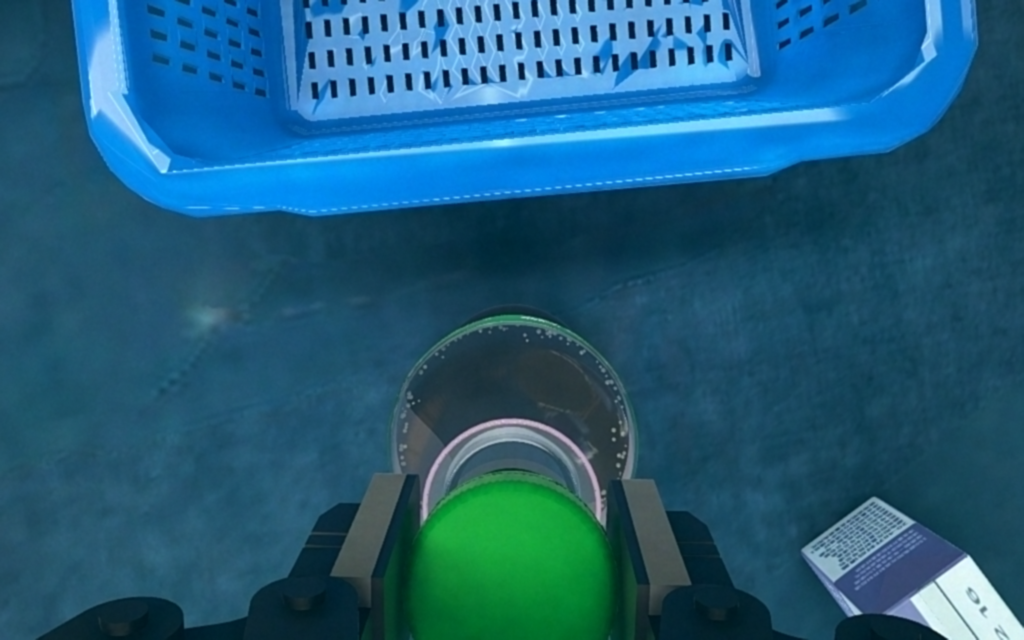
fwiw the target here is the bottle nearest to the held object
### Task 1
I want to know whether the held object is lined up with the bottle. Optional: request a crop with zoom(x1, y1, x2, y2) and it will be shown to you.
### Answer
zoom(390, 350, 680, 640)
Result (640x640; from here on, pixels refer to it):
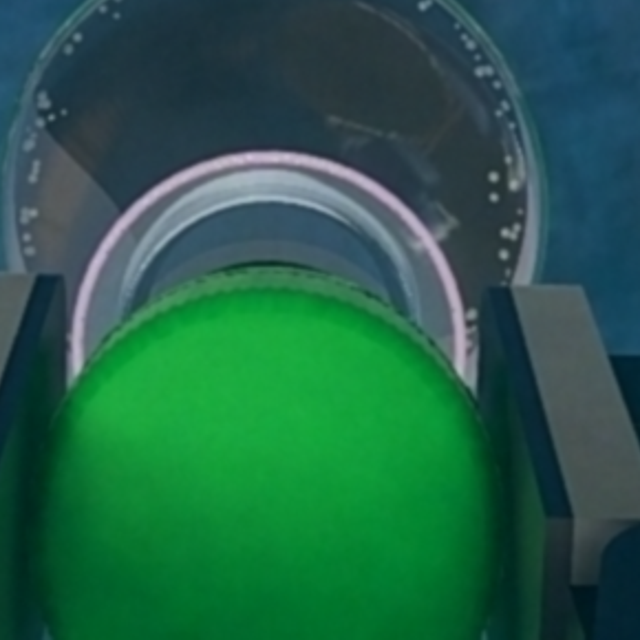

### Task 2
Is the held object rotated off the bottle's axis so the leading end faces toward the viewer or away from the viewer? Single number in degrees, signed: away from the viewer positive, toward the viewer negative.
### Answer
9

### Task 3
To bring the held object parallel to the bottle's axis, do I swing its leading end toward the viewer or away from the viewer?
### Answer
Toward

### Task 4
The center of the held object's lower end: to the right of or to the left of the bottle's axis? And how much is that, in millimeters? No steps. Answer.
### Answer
Right, 0.2 mm

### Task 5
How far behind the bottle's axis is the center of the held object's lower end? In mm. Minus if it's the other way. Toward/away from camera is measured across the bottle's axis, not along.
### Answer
1.8

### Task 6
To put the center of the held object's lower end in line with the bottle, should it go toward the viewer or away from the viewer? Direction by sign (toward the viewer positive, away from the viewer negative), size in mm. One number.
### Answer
1.8

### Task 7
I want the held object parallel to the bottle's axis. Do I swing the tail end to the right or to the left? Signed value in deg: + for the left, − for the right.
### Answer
-1
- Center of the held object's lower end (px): (268, 491)
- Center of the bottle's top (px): (267, 401)
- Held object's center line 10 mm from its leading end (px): (267, 515)
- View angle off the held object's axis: 9 deg
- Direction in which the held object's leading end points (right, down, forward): [0.01, 0.10, 1.00]
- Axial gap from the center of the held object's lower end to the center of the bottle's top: 16.3 mm
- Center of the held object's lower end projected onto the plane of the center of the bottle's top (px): (269, 425)
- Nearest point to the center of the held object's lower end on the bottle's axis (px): (266, 465)
